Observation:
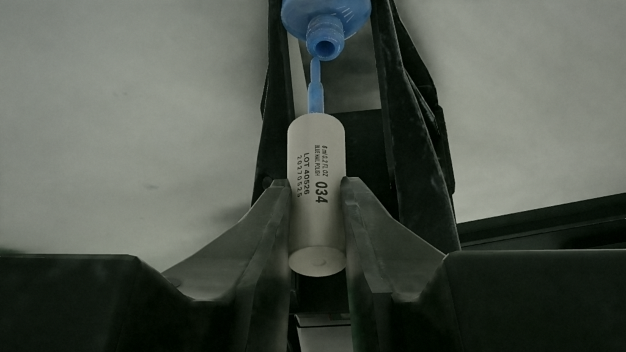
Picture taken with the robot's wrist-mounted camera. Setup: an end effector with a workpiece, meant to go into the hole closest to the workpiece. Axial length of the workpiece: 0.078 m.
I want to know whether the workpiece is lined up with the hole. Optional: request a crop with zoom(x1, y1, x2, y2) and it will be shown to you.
zoom(260, 10, 380, 130)
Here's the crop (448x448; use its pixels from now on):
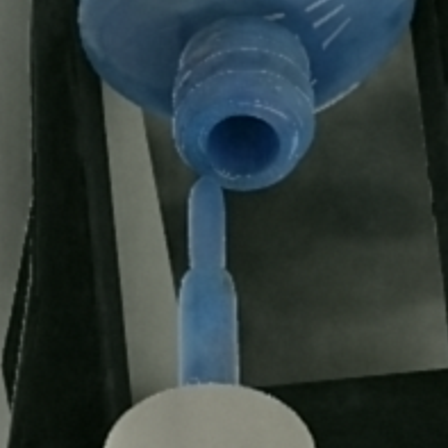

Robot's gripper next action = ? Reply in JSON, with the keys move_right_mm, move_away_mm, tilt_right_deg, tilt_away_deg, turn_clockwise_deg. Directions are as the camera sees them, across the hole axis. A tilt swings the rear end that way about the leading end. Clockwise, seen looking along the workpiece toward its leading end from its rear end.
{"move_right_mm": 3.2, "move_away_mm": -3.4, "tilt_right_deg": -1, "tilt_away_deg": 2, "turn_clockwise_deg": 0}
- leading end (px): (206, 182)
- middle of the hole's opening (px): (242, 145)
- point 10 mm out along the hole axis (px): (242, 220)
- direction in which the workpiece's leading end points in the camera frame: [0.00, -0.77, 0.63]
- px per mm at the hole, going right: 11.3
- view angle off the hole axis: 39.2°
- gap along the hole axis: 1.1 mm
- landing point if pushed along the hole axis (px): (206, 174)
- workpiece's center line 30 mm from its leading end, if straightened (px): (201, 428)
